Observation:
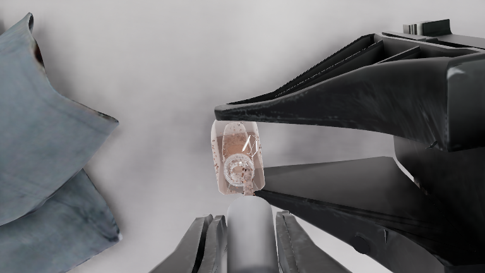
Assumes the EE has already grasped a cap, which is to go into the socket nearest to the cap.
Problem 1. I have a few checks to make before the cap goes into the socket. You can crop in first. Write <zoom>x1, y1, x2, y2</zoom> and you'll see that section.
<zoom>180, 130, 290, 240</zoom>
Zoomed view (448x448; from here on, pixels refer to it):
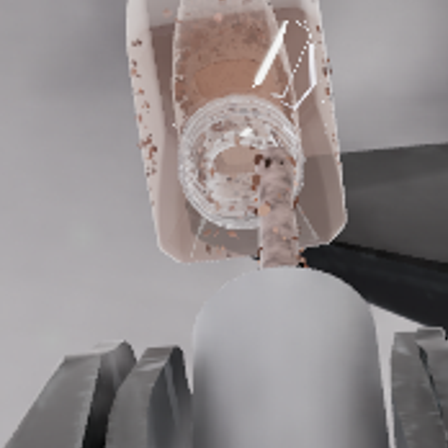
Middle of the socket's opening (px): (242, 177)
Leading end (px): (272, 159)
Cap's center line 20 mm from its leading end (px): (281, 300)
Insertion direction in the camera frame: [-0.02, -0.25, 0.97]
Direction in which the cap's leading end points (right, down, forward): [-0.03, -0.52, 0.85]
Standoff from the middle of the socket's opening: 2.9 mm
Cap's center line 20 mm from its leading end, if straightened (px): (279, 238)
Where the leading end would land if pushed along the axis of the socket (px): (272, 149)
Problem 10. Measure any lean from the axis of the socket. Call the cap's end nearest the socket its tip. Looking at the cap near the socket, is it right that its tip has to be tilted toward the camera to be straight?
No
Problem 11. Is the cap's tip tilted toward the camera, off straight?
Yes.
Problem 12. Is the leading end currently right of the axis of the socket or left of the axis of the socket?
Right
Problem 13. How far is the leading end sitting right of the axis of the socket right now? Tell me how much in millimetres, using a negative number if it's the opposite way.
+3.0
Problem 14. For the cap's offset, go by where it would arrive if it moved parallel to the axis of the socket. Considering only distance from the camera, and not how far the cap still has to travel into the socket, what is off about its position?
It is too close to the camera
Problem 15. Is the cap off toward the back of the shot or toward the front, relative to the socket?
Toward the front
